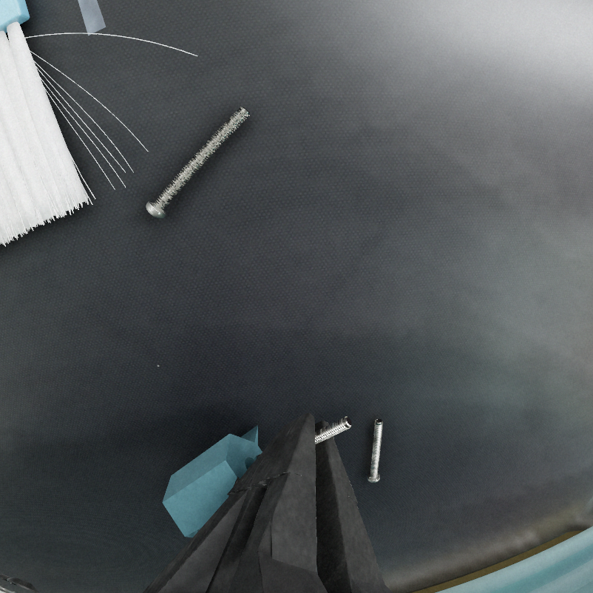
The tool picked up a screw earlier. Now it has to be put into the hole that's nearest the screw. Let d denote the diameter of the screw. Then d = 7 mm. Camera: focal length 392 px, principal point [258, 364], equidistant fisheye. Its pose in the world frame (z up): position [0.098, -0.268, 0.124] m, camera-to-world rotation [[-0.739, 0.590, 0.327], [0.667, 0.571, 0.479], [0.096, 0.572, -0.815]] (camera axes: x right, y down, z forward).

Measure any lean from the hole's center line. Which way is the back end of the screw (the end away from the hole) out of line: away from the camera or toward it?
Toward it

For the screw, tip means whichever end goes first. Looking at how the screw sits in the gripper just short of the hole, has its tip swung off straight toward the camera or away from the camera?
Its tip has swung 16° away from the camera.

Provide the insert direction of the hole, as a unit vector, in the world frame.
[1.00, 0.00, 0.00]

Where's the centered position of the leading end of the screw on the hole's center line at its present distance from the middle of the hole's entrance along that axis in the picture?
[259, 465]

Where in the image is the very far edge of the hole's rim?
[259, 465]

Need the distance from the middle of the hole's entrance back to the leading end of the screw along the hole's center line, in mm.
2.7 mm

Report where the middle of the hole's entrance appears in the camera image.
[254, 468]

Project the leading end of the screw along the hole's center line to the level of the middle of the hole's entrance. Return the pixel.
[253, 468]

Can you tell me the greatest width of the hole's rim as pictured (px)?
26 px

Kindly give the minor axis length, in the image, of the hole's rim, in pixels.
13 px

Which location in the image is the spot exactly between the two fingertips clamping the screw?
[302, 435]

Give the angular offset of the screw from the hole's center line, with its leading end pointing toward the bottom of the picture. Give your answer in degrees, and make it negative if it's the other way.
-6

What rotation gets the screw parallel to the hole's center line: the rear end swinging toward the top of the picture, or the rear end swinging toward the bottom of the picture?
up

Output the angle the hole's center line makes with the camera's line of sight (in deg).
61°
